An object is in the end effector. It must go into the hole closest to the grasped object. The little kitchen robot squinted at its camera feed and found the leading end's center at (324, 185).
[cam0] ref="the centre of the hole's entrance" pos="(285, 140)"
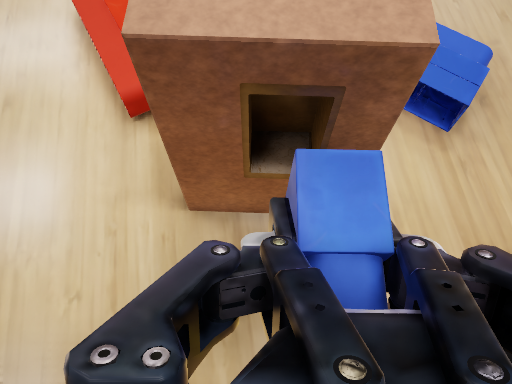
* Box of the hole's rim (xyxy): [248, 94, 335, 174]
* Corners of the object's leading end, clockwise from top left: (295, 148), (382, 149), (344, 212), (282, 211)
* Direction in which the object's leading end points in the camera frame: [0.01, -0.92, 0.40]
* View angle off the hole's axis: 58.3°
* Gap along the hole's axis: 20.7 mm
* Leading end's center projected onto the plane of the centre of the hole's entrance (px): (322, 144)
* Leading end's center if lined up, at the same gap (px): (285, 182)
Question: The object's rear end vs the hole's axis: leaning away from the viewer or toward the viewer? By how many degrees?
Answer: Away, 1.0°
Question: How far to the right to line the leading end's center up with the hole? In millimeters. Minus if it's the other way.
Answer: -16.5
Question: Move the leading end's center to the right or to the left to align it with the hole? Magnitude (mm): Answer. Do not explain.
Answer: Left, 16.5 mm
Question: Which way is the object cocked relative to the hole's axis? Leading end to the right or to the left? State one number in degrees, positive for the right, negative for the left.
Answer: -1.1
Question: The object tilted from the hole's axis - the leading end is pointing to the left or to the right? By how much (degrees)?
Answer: Left, 1.1°
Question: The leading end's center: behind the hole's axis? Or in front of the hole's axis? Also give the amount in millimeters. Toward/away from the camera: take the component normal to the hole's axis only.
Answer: Behind, 3.7 mm
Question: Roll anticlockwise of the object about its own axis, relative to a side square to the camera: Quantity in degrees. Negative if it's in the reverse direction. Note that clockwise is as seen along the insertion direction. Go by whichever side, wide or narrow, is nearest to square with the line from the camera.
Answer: -11.1
